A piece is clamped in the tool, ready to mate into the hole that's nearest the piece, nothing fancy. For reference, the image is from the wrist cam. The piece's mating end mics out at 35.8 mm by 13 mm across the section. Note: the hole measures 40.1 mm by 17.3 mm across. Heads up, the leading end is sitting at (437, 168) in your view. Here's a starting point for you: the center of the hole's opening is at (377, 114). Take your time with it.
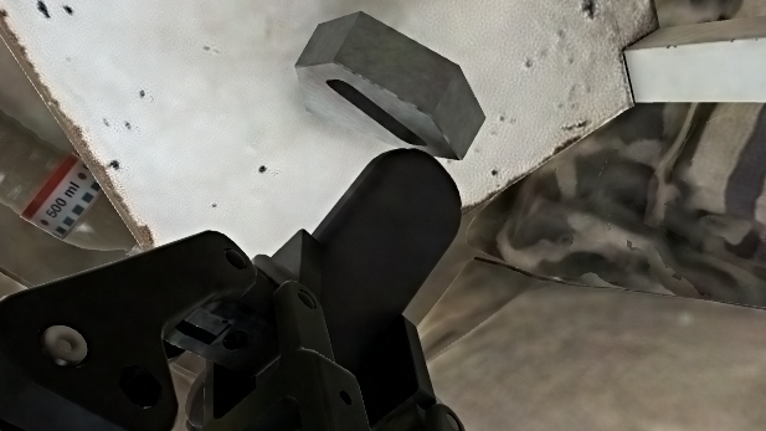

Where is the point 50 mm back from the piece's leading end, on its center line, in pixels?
(348, 285)
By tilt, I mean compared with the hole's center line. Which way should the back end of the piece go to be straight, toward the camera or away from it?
Away from the camera, by 14°.
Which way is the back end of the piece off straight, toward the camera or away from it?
Toward the camera, by 14°.
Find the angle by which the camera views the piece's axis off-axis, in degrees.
63°
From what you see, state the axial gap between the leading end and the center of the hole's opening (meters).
0.006 m
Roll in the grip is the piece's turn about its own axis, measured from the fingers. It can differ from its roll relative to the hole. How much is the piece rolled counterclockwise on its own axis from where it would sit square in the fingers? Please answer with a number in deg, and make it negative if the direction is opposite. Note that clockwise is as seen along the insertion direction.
-3
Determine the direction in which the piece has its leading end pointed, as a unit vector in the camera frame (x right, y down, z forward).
[0.59, -0.76, 0.27]
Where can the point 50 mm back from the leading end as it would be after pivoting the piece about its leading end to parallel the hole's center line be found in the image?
(364, 299)
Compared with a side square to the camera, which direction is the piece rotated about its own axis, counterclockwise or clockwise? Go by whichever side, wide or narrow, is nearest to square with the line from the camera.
Clockwise
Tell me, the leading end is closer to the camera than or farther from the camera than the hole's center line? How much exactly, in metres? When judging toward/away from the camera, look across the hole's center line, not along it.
Closer, 0.001 m
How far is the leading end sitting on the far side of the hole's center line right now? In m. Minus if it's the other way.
-0.001
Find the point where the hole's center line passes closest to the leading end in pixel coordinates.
(368, 130)
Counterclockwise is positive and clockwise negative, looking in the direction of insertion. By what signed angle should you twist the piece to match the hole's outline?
-4°
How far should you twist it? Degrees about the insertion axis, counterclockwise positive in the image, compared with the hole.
-4
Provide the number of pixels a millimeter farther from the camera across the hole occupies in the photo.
0.8
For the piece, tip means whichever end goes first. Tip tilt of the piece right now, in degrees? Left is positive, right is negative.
-8°
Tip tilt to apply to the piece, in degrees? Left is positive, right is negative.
+8°
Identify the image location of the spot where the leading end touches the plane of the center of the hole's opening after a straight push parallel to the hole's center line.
(446, 152)
